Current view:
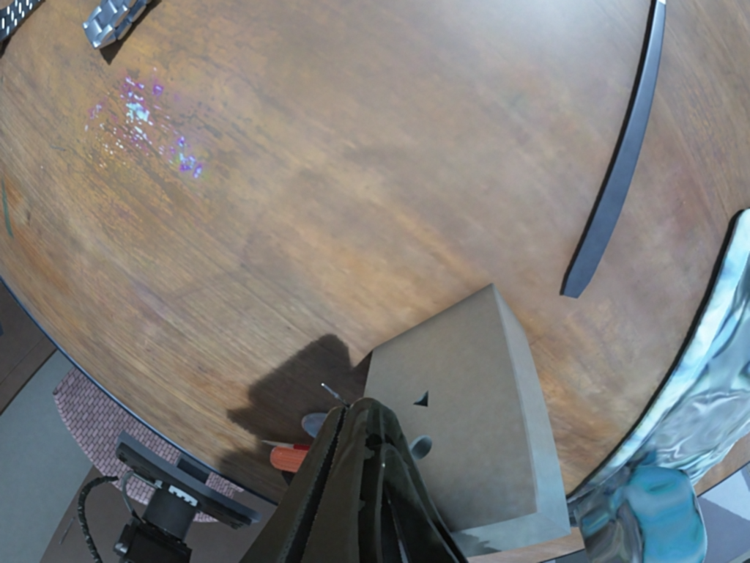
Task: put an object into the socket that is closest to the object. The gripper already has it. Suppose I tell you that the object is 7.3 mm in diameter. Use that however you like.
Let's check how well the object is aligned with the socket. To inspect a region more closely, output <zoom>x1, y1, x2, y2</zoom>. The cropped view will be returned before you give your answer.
<zoom>320, 340, 520, 540</zoom>
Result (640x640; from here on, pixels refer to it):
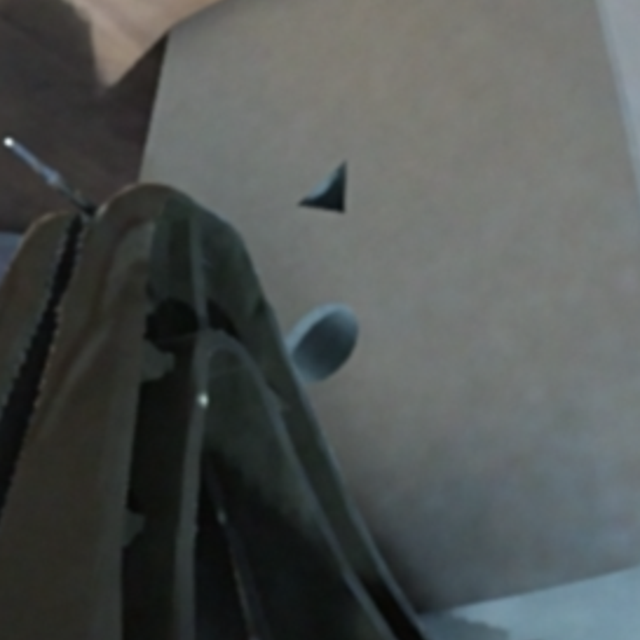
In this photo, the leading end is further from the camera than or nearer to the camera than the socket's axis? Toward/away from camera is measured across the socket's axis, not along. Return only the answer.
Nearer
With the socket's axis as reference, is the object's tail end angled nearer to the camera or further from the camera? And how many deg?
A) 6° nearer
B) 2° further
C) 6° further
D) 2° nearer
A
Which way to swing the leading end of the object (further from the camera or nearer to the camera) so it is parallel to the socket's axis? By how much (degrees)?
6° nearer
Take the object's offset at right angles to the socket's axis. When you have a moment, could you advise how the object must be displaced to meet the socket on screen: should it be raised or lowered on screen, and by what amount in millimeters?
Raised, 3 mm
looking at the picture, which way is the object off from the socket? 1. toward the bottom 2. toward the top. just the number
1
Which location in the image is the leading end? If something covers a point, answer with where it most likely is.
[185, 284]
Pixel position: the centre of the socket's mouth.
[320, 343]
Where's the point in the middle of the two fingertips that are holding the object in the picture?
[136, 221]
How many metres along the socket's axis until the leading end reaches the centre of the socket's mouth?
0.022 m
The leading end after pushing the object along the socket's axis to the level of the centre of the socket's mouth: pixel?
[325, 385]
